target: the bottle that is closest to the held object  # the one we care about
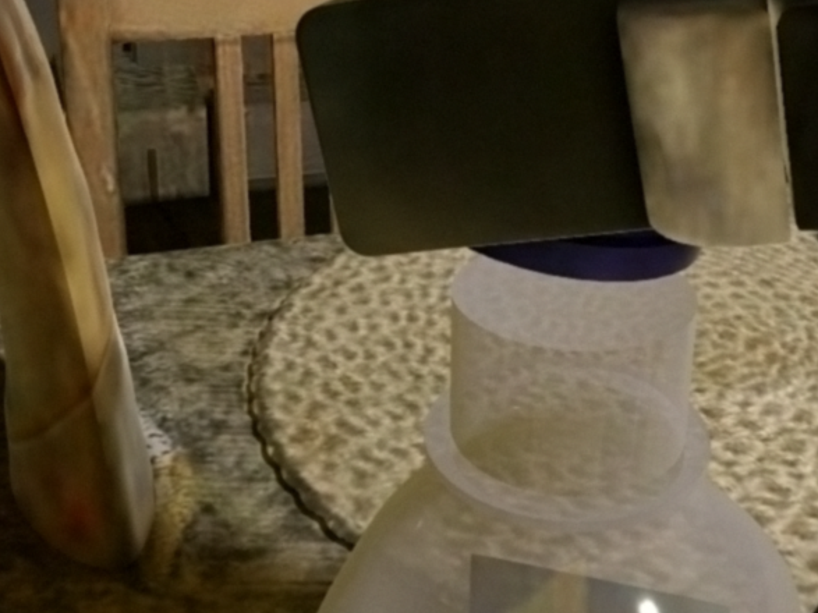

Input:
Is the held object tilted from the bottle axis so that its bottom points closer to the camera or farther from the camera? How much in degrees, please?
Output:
1 degree farther
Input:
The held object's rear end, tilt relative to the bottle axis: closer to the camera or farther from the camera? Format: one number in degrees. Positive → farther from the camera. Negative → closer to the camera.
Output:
-1
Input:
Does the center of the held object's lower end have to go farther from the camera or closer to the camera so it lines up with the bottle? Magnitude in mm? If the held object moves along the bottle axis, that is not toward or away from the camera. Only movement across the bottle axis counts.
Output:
0 mm
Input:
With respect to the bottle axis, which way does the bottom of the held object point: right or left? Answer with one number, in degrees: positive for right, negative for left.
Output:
-8
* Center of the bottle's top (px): [575, 289]
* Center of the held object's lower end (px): [557, 211]
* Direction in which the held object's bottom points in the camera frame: [-0.22, 0.92, 0.32]
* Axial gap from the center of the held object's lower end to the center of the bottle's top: 9 mm
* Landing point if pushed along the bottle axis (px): [552, 286]
